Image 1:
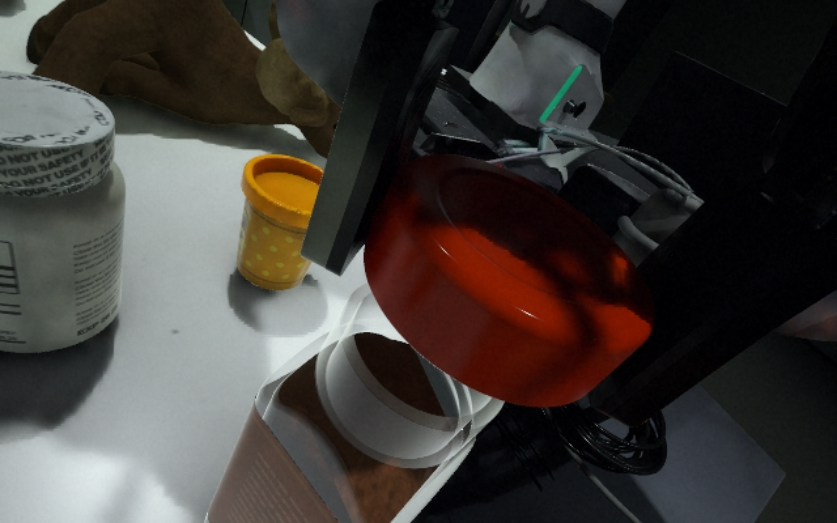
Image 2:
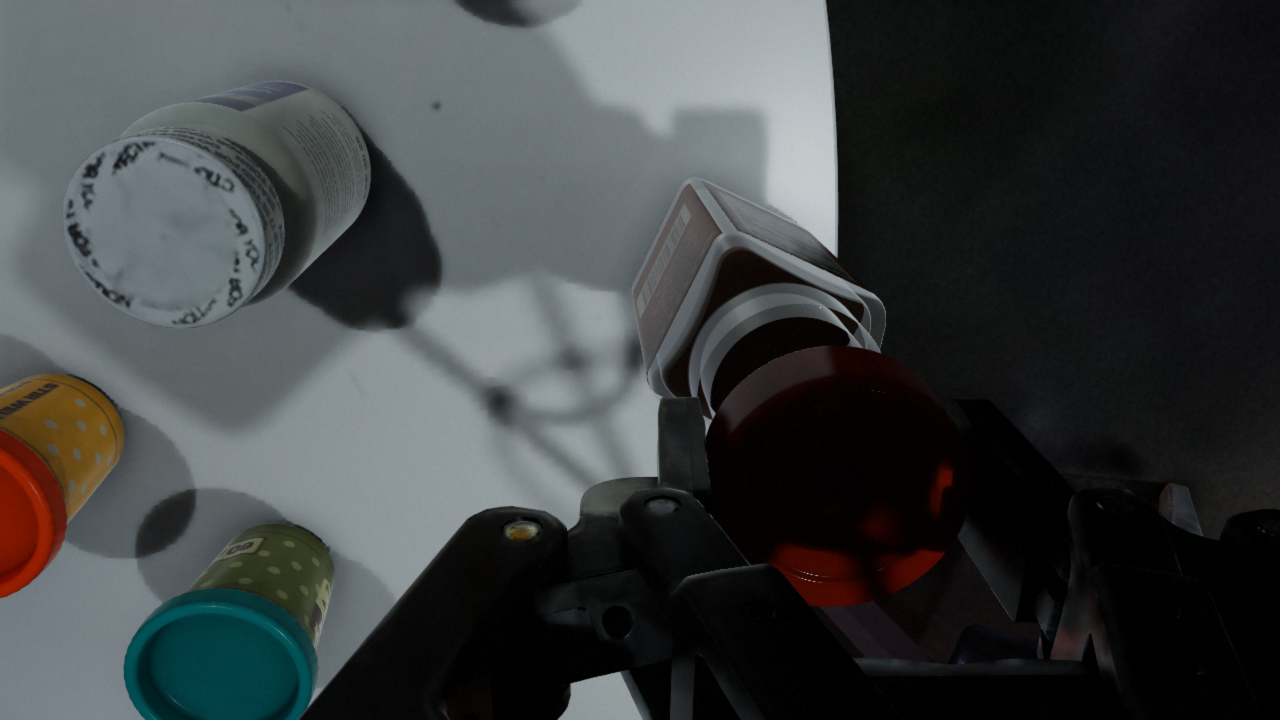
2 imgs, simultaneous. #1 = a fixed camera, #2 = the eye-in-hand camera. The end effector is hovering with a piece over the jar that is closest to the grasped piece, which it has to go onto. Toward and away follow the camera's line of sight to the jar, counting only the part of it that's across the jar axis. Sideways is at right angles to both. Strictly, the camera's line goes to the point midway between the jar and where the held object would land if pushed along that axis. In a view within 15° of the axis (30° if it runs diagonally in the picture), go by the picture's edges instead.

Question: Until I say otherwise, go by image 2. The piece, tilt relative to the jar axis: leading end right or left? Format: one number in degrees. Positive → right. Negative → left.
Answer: 3.2

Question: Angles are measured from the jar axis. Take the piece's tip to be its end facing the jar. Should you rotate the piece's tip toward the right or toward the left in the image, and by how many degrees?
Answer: Toward the left, 3.2°

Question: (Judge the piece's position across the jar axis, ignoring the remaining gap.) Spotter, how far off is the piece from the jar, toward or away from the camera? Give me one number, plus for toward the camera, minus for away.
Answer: -4.3 mm

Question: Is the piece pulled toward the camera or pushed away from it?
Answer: pushed
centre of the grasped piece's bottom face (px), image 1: (486, 290)
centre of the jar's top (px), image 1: (428, 342)
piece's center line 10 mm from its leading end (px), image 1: (516, 246)
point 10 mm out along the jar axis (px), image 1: (452, 310)
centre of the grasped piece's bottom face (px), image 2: (825, 460)
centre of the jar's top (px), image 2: (793, 397)
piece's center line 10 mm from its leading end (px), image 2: (836, 488)
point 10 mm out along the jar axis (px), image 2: (804, 417)
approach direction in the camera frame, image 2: [-0.06, -0.34, 0.94]
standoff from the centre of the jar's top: 20.2 mm
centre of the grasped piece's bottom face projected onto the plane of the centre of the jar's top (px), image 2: (800, 415)
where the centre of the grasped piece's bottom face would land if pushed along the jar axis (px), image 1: (432, 359)

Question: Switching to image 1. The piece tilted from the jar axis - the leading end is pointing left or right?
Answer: right

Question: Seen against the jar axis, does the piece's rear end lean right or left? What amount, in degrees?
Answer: 2.2° left
